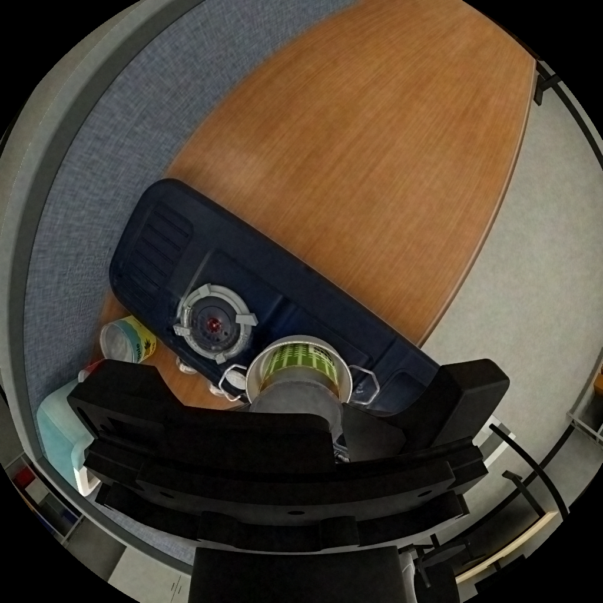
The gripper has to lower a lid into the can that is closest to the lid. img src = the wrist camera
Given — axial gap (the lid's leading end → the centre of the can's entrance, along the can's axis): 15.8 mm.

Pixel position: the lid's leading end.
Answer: (296,414)

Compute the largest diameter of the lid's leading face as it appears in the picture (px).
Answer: 84 px

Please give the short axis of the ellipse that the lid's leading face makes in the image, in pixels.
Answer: 68 px

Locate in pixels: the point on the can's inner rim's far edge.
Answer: (296,431)

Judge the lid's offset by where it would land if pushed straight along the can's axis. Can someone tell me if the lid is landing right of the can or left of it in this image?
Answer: It's landing left of it.

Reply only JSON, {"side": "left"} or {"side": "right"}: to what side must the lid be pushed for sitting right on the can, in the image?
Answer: {"side": "right"}

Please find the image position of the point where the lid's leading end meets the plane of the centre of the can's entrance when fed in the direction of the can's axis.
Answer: (297,402)

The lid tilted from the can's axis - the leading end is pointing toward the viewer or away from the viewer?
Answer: away
